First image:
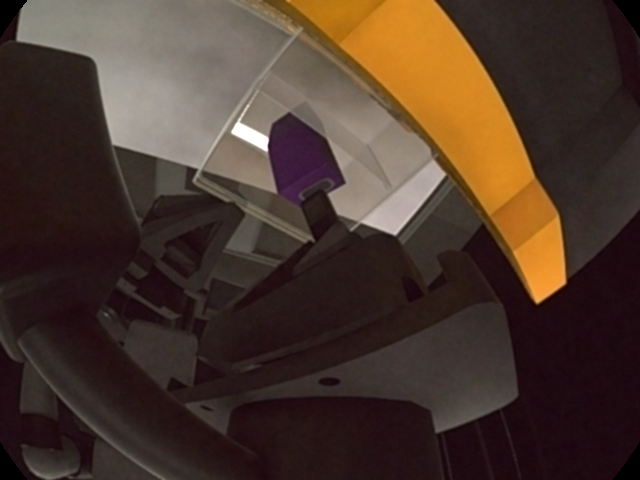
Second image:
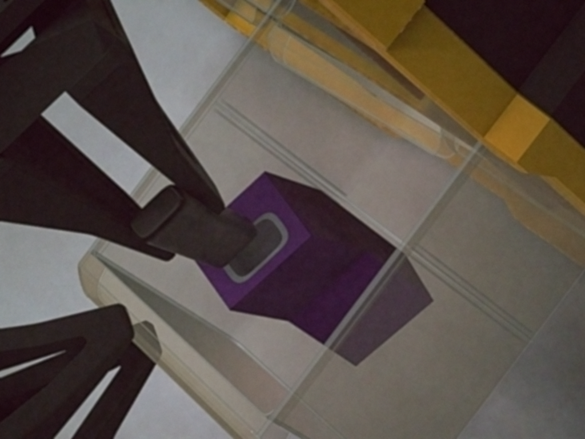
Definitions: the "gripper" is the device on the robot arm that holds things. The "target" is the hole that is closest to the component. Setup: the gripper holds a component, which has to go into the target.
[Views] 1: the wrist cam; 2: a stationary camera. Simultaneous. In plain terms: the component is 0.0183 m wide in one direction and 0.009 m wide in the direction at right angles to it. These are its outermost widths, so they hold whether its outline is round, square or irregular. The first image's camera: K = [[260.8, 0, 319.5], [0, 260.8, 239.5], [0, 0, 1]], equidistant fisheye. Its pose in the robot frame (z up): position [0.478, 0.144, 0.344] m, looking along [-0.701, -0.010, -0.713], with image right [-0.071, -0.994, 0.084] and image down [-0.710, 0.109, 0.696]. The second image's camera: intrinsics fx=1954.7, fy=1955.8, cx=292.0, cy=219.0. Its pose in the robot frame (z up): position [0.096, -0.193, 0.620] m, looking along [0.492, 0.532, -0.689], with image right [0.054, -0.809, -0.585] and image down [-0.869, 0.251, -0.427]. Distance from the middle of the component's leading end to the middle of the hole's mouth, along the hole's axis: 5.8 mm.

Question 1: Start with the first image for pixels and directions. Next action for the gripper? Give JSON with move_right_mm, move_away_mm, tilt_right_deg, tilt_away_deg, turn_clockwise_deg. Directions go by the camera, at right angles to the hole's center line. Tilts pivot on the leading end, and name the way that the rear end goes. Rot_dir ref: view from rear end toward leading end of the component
{"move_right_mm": 3.8, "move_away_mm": 2.2, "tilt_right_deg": -5, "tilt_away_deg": 0, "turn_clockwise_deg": 2}

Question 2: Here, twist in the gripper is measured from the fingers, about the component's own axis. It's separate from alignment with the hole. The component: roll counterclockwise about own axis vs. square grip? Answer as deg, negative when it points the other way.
0

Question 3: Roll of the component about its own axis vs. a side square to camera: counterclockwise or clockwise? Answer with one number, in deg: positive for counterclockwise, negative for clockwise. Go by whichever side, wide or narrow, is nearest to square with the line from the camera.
20
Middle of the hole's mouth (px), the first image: (316,190)
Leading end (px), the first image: (312,197)
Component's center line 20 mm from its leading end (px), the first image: (324,224)
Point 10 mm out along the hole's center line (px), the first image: (320,202)
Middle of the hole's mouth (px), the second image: (254,247)
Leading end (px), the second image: (233,243)
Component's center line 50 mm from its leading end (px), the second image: (168,217)
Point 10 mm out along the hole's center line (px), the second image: (239,244)
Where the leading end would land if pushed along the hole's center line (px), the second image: (241,245)
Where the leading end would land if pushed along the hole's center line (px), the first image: (310,190)

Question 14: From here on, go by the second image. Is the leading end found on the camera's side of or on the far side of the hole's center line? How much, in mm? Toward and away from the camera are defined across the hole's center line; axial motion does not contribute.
Far side, 4.4 mm

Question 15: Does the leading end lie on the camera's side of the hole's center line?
No
